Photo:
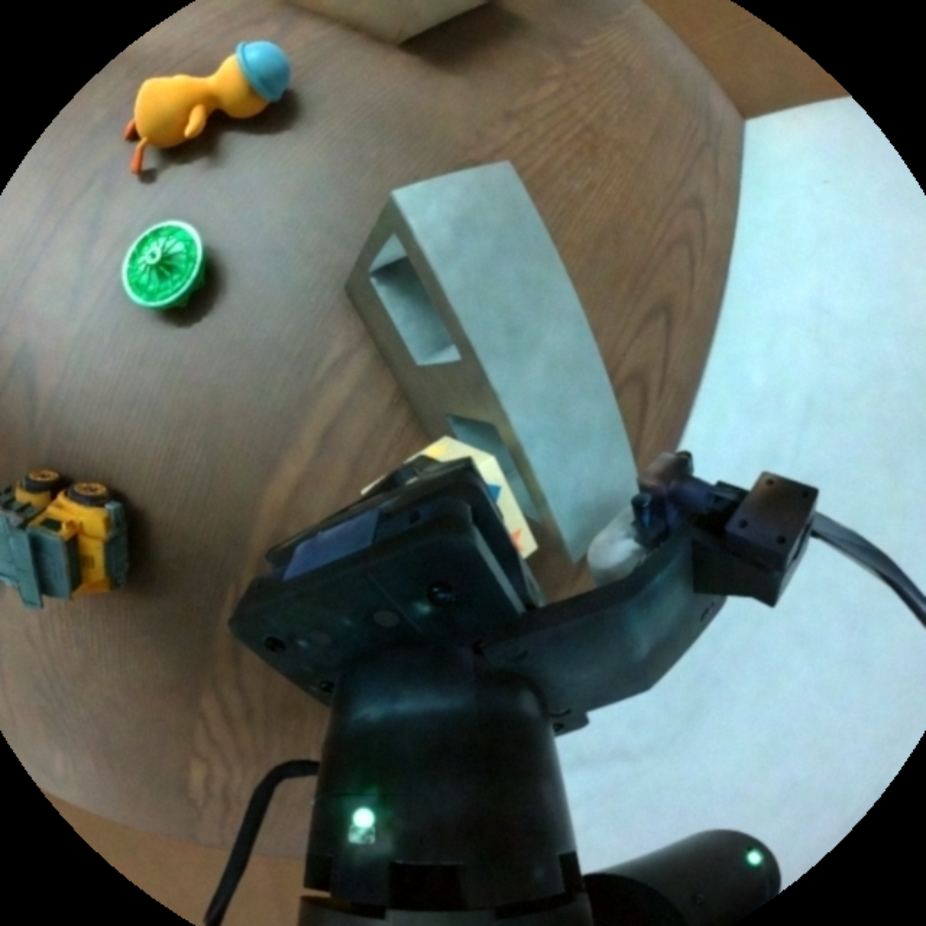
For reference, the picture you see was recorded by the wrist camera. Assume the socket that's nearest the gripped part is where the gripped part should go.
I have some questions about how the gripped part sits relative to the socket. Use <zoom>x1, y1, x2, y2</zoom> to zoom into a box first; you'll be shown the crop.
<zoom>410, 380, 630, 600</zoom>
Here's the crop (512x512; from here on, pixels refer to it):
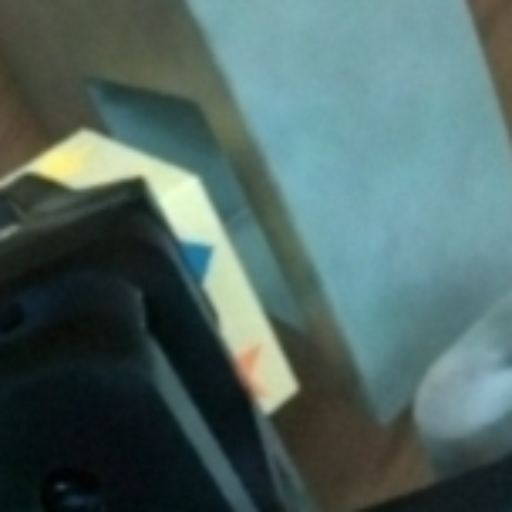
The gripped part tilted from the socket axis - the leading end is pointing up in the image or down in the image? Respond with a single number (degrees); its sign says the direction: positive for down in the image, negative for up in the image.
1
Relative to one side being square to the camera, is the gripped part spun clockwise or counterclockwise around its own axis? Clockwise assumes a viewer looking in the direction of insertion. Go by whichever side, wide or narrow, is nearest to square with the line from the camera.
clockwise
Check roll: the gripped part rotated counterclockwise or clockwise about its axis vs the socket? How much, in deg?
1 deg clockwise
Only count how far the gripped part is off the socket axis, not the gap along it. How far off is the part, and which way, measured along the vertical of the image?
8.7 mm toward the bottom
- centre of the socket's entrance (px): [187, 196]
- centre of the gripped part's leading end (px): [188, 251]
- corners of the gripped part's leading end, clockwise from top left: [85, 126], [200, 174], [302, 389], [181, 303]
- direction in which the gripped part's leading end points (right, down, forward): [0.80, -0.55, 0.23]
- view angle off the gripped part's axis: 75 deg
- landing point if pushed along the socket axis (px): [210, 235]
